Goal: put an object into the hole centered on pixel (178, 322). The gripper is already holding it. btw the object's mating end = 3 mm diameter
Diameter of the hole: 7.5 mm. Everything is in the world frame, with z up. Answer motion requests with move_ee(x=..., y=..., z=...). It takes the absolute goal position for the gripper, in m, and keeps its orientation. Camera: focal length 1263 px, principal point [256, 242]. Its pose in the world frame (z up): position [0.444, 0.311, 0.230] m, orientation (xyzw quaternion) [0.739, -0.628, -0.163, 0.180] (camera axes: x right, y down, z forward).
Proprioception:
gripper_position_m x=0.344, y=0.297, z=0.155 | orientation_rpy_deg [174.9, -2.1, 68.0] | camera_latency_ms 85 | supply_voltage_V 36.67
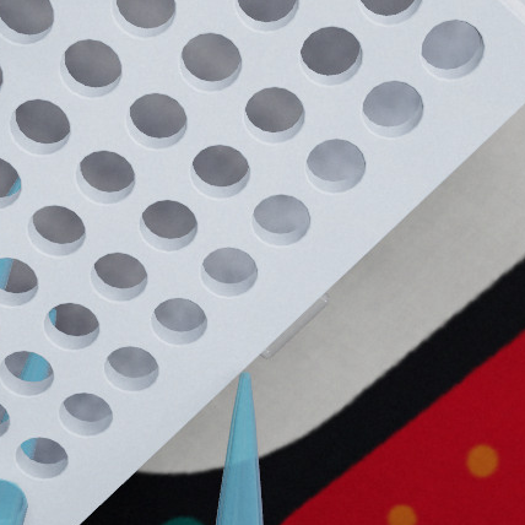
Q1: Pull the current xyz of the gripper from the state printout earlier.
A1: x=0.344, y=0.297, z=0.155

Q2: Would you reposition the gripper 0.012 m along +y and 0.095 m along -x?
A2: move_ee(x=0.249, y=0.309, z=0.155)
